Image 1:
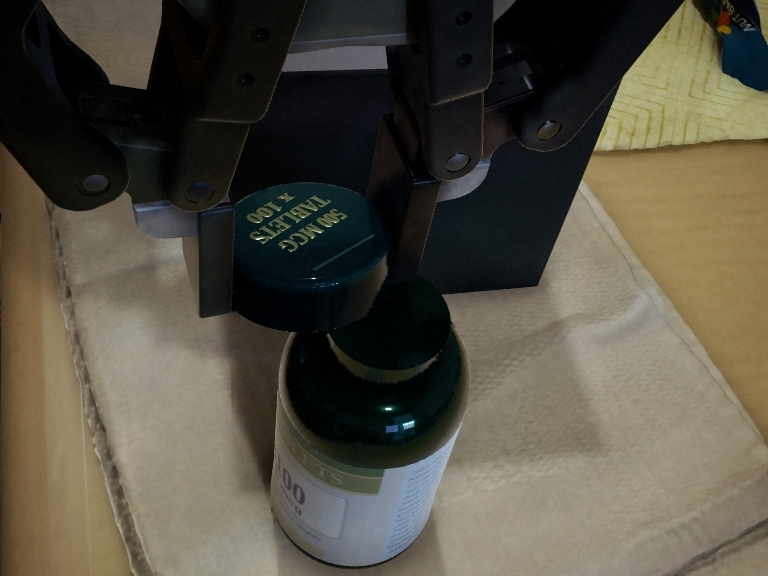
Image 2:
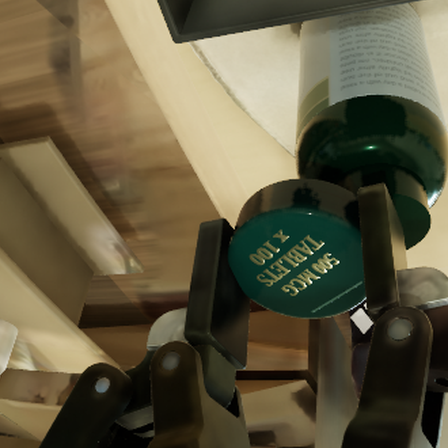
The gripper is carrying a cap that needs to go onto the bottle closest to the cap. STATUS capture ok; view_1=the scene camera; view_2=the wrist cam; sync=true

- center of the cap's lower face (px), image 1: [306, 276]
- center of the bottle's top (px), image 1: [388, 315]
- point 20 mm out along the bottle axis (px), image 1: [399, 263]
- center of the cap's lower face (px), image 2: [308, 236]
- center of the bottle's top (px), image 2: [378, 227]
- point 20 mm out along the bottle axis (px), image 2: [383, 284]
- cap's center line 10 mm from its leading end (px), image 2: [303, 260]
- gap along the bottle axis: 0.0066 m
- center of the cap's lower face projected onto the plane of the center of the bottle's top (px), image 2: [308, 217]
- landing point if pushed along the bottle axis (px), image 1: [304, 293]
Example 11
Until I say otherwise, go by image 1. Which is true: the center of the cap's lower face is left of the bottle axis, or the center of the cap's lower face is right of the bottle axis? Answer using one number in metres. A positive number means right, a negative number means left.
-0.0205
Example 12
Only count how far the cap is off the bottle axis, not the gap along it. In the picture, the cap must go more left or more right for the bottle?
More right
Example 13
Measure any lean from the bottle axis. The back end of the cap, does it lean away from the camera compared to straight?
Yes
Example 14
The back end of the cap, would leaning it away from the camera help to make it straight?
No
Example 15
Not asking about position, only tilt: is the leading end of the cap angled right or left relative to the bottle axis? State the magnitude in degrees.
right, 6°
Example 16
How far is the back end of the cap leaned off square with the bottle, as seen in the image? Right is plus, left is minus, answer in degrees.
-6°
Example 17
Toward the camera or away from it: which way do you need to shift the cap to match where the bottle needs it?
Toward
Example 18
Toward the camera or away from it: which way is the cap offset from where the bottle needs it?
Away
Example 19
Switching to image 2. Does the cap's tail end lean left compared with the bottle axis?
yes
